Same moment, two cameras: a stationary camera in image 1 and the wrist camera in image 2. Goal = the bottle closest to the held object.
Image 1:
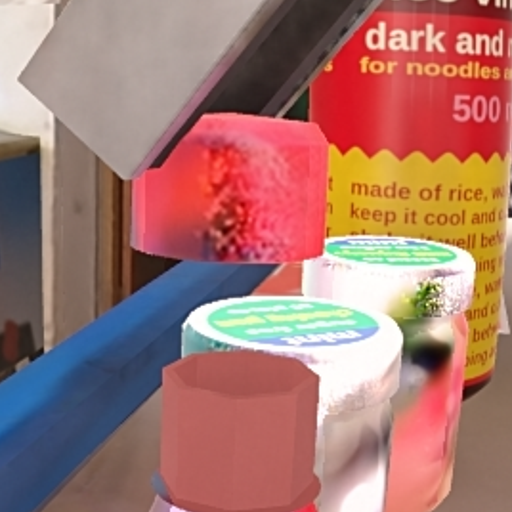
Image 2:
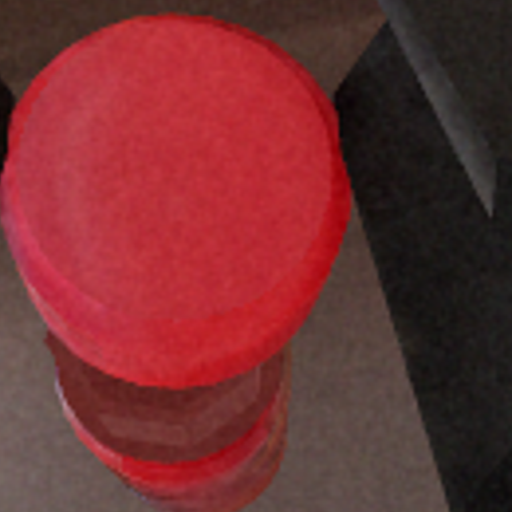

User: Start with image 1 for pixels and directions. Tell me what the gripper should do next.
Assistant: Tilt the held object's top 4° toward the camera, pivoting on its lower end. Move the held object 2.6 mm right and 4.0 mm toward the camera. Then guide it straight on.
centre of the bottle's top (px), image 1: (241, 372)
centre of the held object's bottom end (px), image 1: (227, 250)
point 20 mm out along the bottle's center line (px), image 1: (245, 241)
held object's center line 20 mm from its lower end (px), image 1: (232, 115)
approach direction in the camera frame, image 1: [0.01, 0.97, 0.24]
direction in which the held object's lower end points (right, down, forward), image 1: [-0.02, 0.98, 0.18]
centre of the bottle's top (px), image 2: (155, 315)
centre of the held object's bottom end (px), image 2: (174, 233)
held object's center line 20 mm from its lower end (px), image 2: (174, 164)
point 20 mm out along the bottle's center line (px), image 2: (138, 266)
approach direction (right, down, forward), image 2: [0.07, 0.25, 0.97]
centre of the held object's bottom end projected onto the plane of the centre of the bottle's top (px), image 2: (185, 280)
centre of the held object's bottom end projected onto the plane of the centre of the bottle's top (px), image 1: (224, 363)
